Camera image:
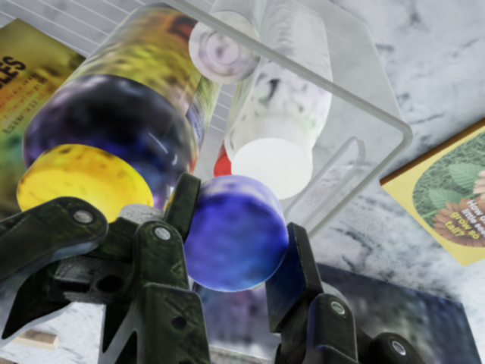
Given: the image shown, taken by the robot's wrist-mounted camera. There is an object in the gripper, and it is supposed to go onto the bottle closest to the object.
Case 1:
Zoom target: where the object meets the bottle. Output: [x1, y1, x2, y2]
[130, 60, 390, 320]
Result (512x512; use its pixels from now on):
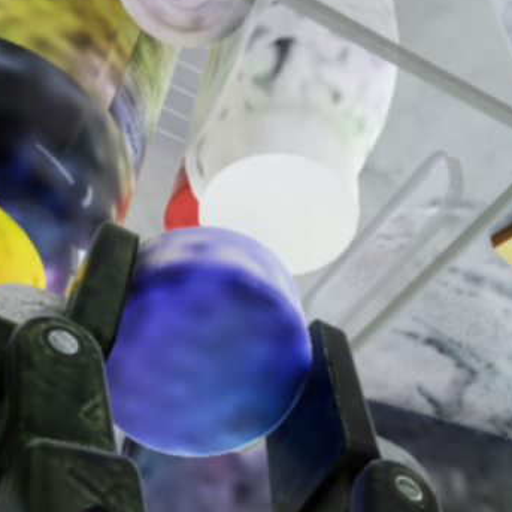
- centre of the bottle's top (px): (277, 219)
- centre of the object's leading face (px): (198, 319)
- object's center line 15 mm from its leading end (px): (198, 362)
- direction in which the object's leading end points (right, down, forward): [-0.02, -0.41, 0.91]
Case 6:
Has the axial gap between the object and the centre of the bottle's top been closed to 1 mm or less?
no
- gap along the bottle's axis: 33 mm
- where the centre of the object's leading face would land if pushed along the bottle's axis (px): (219, 209)
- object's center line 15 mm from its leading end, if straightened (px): (187, 381)
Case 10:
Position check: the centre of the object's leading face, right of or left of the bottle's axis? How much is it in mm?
left, 13 mm
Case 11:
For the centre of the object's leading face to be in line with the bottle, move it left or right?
right
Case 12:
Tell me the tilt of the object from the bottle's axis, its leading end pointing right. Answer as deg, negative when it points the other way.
-6
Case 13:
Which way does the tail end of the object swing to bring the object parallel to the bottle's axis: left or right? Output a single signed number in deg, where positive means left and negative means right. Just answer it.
+6
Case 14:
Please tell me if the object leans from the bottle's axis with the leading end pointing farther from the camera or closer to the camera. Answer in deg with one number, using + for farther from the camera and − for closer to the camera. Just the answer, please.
+18
